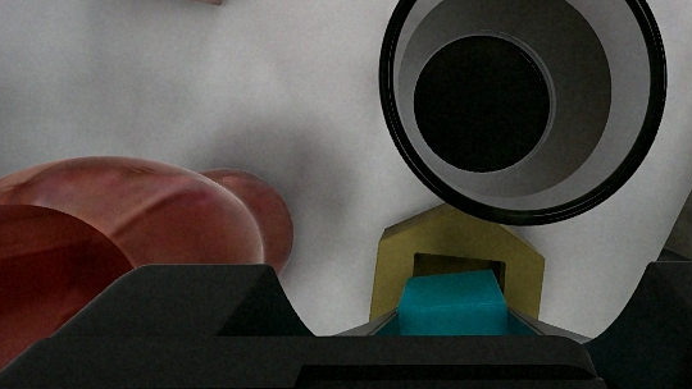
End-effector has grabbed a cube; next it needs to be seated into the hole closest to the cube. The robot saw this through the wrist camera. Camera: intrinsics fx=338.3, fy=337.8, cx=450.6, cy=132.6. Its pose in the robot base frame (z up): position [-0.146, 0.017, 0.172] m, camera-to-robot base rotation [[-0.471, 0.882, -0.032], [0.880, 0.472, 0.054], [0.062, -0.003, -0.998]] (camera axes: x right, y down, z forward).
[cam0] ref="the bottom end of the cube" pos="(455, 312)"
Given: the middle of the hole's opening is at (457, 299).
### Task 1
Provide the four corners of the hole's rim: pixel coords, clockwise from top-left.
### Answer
(414, 252), (509, 261), (499, 346), (404, 337)

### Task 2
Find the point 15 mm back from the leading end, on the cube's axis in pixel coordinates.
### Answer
(456, 327)

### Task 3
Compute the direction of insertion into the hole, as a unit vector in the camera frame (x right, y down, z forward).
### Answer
[-0.06, 0.00, 1.00]

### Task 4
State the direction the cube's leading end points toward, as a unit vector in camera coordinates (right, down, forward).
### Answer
[-0.04, 0.08, 1.00]

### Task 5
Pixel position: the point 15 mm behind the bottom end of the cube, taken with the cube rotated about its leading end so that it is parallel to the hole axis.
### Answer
(457, 329)

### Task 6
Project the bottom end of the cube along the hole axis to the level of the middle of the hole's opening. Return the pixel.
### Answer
(454, 308)

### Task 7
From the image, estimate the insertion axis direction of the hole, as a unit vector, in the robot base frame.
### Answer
[0.00, 0.00, -1.00]

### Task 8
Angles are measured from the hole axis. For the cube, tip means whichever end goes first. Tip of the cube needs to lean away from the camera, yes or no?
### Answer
No

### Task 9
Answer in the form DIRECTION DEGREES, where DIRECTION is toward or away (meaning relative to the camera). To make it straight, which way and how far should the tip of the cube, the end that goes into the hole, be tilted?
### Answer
toward 4.3

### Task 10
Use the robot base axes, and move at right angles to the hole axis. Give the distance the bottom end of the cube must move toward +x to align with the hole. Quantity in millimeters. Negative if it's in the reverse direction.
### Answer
-4.9

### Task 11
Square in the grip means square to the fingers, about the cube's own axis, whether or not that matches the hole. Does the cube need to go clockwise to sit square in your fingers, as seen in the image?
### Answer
Yes

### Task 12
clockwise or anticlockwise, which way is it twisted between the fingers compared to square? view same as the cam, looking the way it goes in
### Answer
anticlockwise

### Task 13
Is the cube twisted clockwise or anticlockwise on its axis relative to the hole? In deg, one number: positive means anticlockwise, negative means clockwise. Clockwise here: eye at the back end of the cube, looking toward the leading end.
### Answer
11.6

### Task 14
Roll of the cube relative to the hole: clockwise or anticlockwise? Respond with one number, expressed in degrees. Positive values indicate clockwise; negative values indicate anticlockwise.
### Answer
-11.6

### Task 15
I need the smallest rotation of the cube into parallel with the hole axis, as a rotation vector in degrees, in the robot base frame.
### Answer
[-3, 3, 0]

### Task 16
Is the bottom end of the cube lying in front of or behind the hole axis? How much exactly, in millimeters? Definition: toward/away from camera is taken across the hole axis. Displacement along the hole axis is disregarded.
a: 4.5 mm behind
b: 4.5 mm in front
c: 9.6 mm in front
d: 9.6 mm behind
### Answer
a

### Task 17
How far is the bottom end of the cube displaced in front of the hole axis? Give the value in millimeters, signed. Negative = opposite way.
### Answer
-4.5

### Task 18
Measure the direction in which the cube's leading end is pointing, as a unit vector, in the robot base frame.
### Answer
[0.05, 0.06, -1.00]

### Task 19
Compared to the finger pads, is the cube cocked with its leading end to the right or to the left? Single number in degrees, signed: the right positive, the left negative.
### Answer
-2.0
